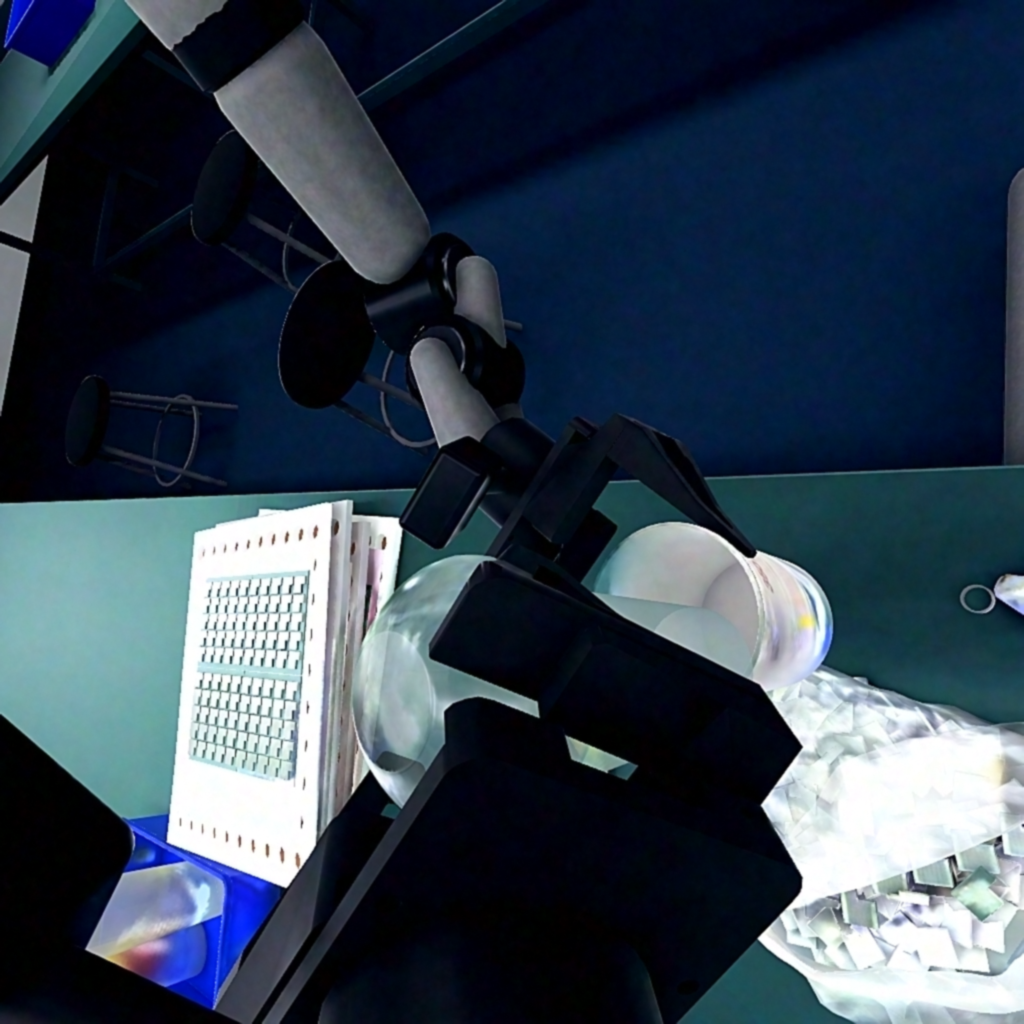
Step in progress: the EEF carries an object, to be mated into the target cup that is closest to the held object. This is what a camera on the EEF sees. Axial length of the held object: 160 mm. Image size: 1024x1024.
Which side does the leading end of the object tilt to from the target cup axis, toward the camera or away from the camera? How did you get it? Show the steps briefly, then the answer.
If it were straight, the object would be seen about 25° from end-on
It's seen about 31° from end-on
Its back end leans 31 - 25 = 6° away from the camera, so its leading end points toward the camera
Answer: Toward
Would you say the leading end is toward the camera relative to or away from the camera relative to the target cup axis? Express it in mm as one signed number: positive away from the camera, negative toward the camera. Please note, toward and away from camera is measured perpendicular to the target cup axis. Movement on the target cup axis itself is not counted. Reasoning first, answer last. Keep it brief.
Leading end at (696, 667), target cup at (667, 616)
Gap along the axis ≈ 4.3 mm
Pushed straight in, it lands at (700, 666)
Its miss has a component of 30.4 px toward the camera
Scale that way ≈ 2.06 px/mm
Offset = 30.4 / 2.06 = 14.8 mm
Answer: -14.8
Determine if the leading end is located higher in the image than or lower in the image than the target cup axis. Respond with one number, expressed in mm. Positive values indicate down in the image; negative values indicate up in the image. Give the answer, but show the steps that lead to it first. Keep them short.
Leading end at (696, 667), target cup at (667, 616)
Gap along the axis ≈ 4.3 mm
Pushed straight in, it lands at (700, 666)
Its miss has a component of 50.7 px down in the image
Scale that way ≈ 2.26 px/mm
Offset = 50.7 / 2.26 = 22.4 mm
Answer: 22.4
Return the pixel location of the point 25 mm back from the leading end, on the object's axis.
(664, 670)
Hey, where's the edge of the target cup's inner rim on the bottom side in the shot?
(671, 710)
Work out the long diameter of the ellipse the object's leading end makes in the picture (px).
125 px
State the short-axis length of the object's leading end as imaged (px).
105 px
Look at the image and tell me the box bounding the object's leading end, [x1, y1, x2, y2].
[646, 606, 753, 729]
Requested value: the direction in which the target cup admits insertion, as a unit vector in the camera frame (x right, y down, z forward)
[0.64, 0.15, 0.75]
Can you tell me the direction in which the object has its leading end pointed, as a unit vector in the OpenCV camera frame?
[0.71, 0.10, 0.69]
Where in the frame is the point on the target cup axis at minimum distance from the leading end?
(663, 615)
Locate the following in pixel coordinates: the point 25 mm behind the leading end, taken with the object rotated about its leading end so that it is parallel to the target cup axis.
(669, 668)
